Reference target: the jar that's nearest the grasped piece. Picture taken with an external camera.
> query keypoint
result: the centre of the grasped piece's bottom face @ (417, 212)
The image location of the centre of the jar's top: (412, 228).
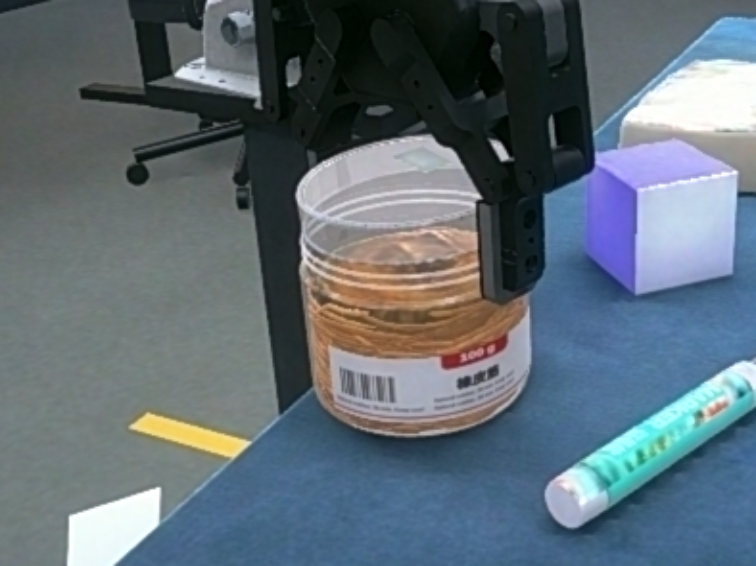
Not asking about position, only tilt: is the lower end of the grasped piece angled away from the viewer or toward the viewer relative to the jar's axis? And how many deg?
2° away

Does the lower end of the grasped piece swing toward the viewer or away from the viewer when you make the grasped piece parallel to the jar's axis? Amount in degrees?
2° toward

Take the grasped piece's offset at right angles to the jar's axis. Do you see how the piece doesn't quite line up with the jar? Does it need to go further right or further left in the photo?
It needs to go further left.

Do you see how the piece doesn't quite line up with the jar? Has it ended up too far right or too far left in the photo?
It's ended up too far right.

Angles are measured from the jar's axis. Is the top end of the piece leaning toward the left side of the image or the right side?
Left side
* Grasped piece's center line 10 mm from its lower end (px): (414, 187)
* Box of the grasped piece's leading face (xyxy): [302, 168, 532, 266]
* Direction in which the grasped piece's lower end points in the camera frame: [0.09, 0.90, 0.42]
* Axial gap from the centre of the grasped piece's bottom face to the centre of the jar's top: 4.9 mm
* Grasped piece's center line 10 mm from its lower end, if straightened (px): (416, 186)
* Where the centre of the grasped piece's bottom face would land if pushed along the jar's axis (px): (418, 225)
